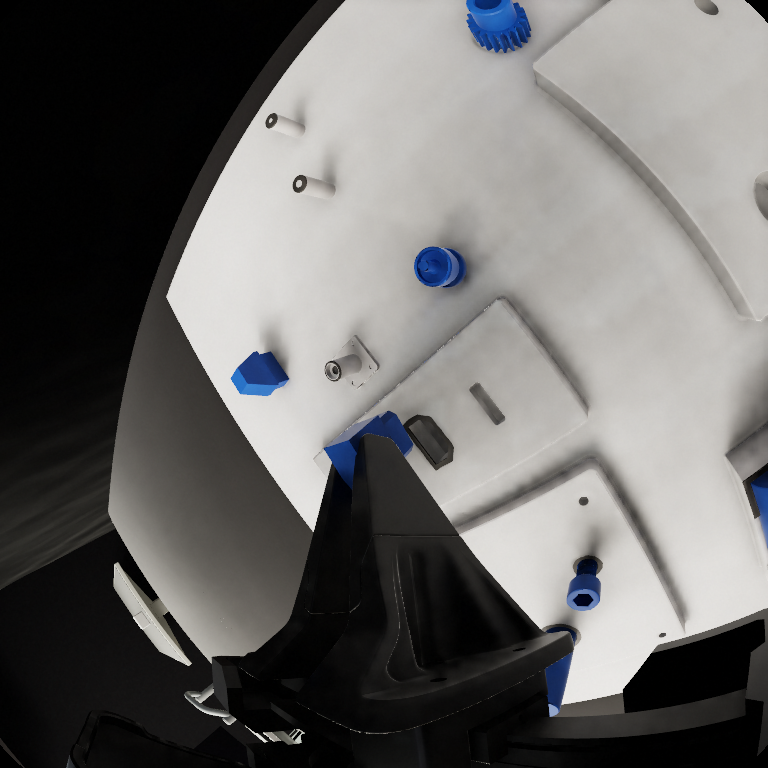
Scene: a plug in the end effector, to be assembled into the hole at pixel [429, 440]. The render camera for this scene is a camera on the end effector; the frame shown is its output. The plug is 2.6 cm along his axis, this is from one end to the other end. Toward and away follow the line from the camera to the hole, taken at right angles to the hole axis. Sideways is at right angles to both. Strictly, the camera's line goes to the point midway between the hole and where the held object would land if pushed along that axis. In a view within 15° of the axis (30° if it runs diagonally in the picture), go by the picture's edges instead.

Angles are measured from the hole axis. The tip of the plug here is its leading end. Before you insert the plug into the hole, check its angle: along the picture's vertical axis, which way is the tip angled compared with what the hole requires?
Up
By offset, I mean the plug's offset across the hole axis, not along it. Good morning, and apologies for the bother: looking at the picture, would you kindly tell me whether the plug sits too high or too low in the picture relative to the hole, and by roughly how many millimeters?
Too high, by 10.4 mm
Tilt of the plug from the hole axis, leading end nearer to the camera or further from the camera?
nearer
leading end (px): [396, 432]
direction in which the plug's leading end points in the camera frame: [0.52, -0.39, 0.76]
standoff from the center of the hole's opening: 15.0 mm
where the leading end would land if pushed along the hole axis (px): [414, 418]
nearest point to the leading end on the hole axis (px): [413, 456]
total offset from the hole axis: 10.5 mm
